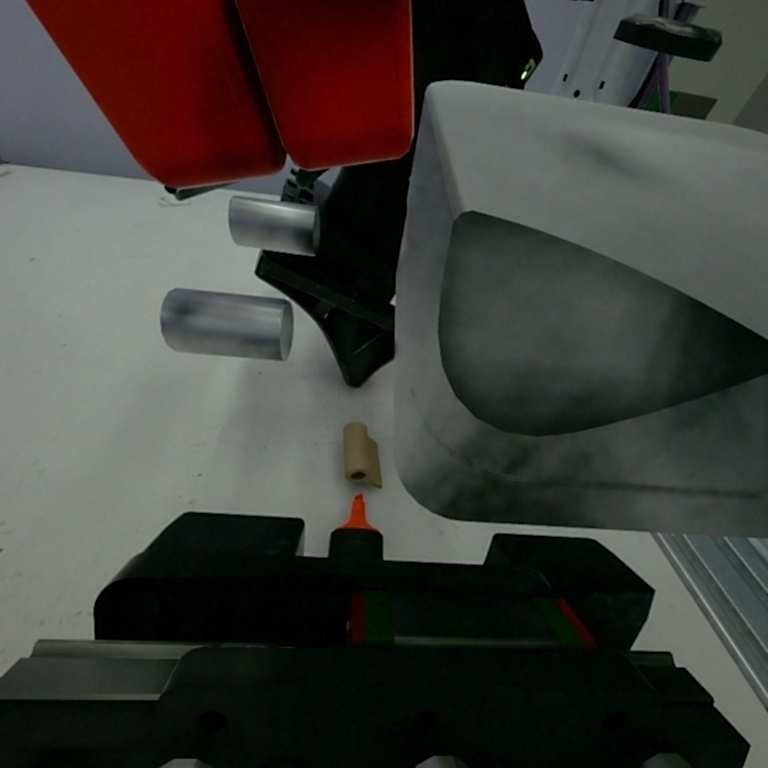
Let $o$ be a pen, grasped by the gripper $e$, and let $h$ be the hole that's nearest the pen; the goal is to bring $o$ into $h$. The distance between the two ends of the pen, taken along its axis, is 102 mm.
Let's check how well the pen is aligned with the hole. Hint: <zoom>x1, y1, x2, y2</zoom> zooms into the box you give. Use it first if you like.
<zoom>300, 440, 400, 540</zoom>
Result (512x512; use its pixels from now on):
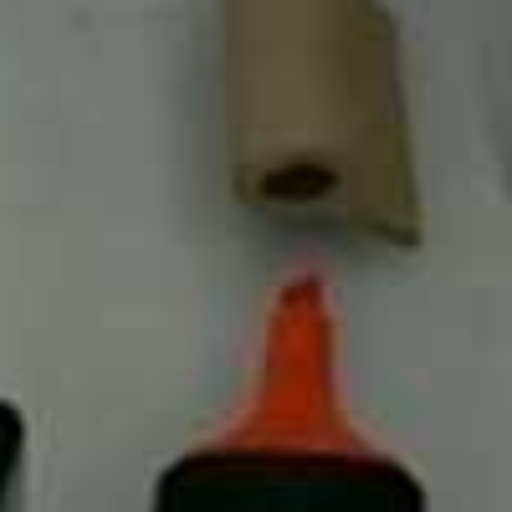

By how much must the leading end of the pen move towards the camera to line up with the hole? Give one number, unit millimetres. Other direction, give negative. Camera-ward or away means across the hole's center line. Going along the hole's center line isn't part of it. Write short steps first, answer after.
Leading end at (304, 277), hole at (298, 183)
Gap along the axis ≈ 10.9 mm
Pushed straight in, it lands at (298, 191)
Its miss has a component of 7.3 px away from the camera
Scale that way ≈ 4.23 px/mm
Offset = 7.3 / 4.23 = 1.7 mm
Answer: +1.7

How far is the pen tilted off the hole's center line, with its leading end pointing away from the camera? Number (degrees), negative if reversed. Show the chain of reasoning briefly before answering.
If it were straight, the pen would be seen about 64° from end-on
It's seen about 51° from end-on
Its rear end leans 64 - 51 = 13° towards the camera, so its leading end points away from the camera
Answer: +13

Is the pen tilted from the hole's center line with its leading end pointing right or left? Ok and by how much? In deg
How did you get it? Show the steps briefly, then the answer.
Leading end at (304, 277)
20 mm back along its center line: (296, 432)
If it were straight, that would be at (316, 454)
The difference has a component of 18.5 px left
At about 9.54 px/mm, that's 18.5 / 9.54 = 1.9 mm
Its rear end leans asin(1.9 / 20) = 5° that way, so its leading end points right
Answer: right, 5°

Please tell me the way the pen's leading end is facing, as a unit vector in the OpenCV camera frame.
[-0.02, -0.53, 0.85]

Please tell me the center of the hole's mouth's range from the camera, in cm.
21.0 cm

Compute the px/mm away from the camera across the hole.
4.3

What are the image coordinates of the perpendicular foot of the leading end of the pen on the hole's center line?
(304, 270)
